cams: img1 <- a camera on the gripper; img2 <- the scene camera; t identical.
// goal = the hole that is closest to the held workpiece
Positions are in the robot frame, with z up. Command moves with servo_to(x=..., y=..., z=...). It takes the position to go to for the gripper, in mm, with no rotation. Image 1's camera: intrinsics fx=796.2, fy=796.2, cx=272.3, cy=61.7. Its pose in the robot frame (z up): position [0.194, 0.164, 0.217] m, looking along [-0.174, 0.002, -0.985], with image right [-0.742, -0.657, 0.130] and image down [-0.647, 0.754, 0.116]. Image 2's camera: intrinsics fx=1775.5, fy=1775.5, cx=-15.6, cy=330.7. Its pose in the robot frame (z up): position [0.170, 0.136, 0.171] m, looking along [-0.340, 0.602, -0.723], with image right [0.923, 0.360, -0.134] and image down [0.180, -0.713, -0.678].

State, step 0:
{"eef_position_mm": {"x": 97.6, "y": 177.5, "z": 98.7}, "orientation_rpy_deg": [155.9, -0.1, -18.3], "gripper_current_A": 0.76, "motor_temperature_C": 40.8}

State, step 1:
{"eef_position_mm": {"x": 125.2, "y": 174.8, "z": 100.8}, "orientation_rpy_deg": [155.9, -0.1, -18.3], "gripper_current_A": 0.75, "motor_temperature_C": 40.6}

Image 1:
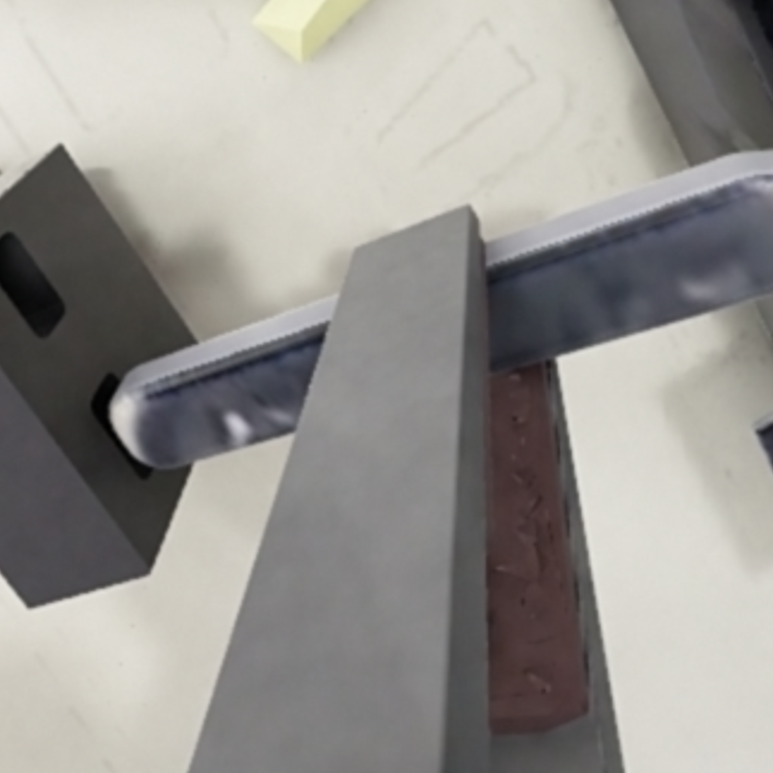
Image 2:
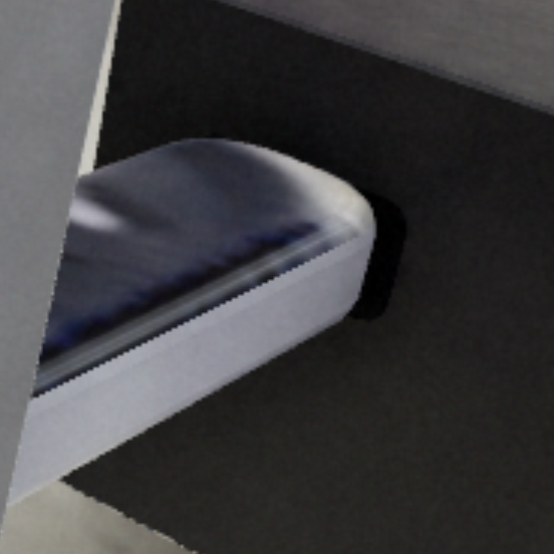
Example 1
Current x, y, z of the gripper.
{"x": 125.2, "y": 174.8, "z": 100.8}
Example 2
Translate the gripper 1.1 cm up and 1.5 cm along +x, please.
servo_to(x=140.2, y=174.8, z=111.8)
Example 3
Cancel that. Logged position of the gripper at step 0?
{"x": 97.6, "y": 177.5, "z": 98.7}
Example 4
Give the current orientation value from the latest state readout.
[155.9, -0.1, -18.3]
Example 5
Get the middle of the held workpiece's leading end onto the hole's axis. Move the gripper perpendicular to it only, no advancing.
servo_to(x=123.3, y=174.3, z=98.3)
